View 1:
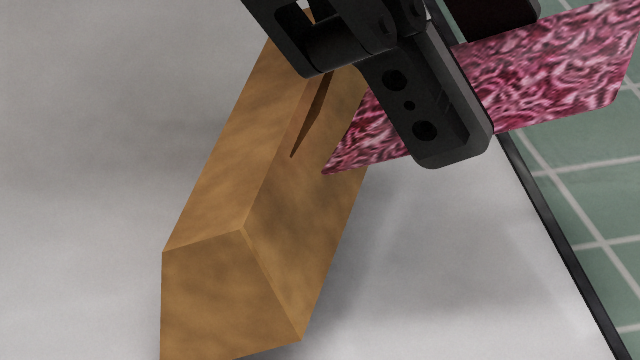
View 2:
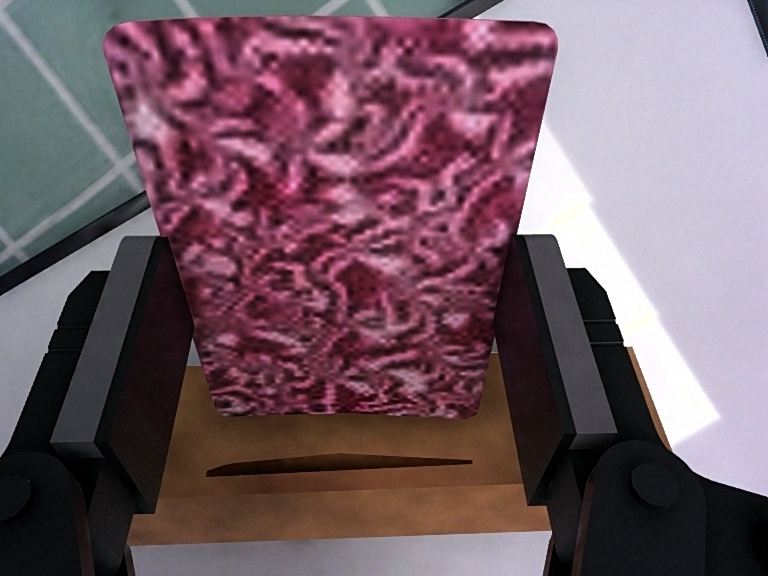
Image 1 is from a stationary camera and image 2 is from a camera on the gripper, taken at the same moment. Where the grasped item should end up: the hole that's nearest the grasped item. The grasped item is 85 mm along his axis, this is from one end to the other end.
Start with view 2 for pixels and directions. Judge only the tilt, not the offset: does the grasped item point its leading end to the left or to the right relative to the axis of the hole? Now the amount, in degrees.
4° left
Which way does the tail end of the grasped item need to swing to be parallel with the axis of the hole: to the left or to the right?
left
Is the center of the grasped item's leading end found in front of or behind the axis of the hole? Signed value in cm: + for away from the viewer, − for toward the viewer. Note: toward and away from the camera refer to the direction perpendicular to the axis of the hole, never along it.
+0.63
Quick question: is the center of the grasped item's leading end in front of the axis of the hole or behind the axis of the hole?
behind
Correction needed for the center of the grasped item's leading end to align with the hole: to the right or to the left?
left
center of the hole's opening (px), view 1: (316, 107)
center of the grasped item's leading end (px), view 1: (347, 125)
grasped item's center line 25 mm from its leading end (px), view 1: (427, 103)
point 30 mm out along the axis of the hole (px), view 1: (412, 76)
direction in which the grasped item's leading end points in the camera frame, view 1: [-0.86, 0.22, 0.46]
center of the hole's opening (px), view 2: (338, 461)
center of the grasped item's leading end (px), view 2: (348, 415)
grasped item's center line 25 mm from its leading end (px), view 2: (345, 341)
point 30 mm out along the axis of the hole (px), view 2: (322, 379)
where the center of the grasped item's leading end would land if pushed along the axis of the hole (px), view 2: (351, 433)
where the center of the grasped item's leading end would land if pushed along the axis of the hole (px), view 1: (324, 132)
